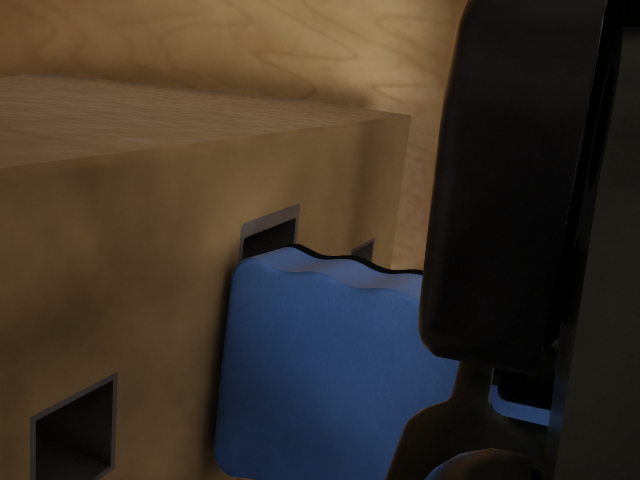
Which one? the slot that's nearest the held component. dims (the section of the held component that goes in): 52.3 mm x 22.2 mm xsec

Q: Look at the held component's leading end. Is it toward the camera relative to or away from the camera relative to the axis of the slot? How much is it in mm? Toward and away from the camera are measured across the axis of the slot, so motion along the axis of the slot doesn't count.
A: toward, 10.6 mm
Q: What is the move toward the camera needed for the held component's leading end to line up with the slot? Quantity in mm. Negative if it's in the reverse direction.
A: -10.6
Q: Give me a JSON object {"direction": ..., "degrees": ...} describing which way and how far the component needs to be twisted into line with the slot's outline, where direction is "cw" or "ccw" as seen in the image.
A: {"direction": "ccw", "degrees": 5}
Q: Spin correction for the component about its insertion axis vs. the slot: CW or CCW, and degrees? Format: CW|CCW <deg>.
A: CCW 5
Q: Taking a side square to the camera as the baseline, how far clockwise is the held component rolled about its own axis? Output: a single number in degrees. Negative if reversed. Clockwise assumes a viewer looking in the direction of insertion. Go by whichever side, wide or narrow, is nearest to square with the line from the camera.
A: -23
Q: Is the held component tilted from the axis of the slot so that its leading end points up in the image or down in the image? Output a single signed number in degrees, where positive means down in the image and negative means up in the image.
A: 1
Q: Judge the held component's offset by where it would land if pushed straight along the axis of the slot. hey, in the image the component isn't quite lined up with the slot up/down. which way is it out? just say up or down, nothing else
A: down
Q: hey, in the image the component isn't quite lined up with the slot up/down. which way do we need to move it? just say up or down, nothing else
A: up
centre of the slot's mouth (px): (262, 332)
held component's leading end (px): (244, 351)
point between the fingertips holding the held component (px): (534, 431)
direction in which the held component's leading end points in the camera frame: [-0.90, -0.19, 0.39]
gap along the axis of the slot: 2.1 mm
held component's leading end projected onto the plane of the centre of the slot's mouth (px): (236, 349)
